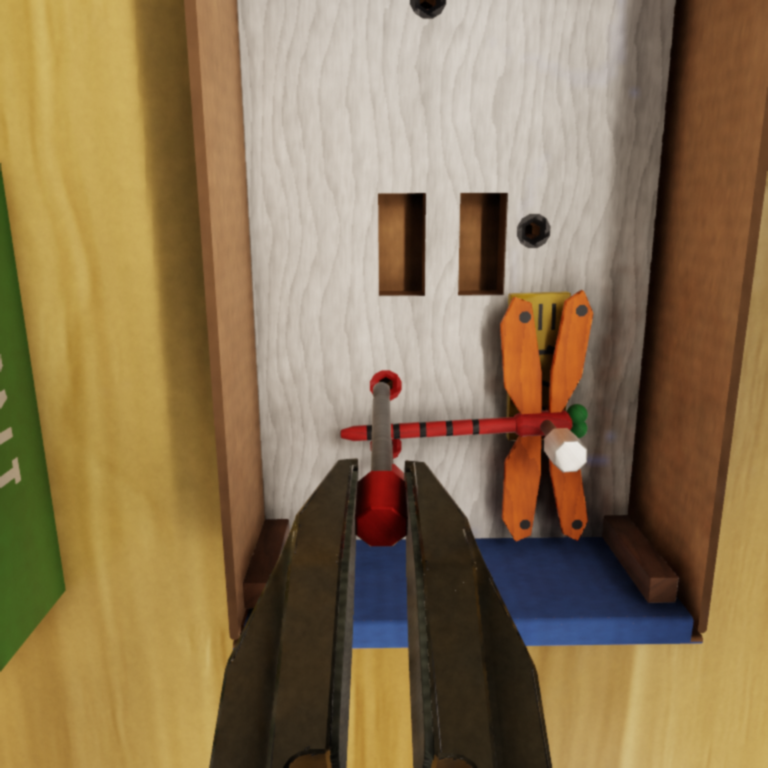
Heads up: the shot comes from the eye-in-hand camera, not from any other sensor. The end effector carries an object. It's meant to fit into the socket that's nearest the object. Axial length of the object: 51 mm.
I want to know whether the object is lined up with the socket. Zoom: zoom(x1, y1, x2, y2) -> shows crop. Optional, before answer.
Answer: zoom(260, 240, 470, 450)
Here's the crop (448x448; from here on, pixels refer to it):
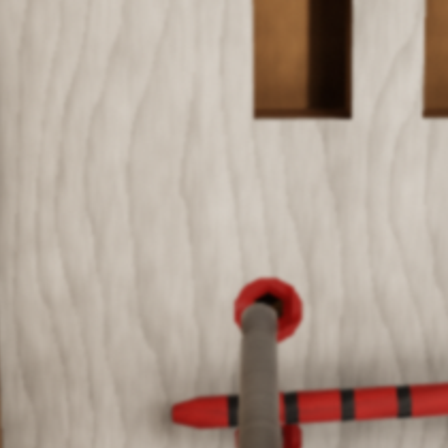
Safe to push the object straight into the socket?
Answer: Not yet. Tilt the object's tail end 14° toward the top of the picture, pivoting on its leading end. Shift the object 2 mm to the right and 14 mm toward the bottom of the picture. Then guide it straight in.
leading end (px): (259, 308)
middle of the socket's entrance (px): (268, 311)
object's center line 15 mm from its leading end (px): (259, 379)
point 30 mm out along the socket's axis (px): (272, 371)
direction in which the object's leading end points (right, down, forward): [0.00, -0.48, 0.88]
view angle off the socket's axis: 15°
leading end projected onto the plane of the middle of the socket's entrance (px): (254, 219)
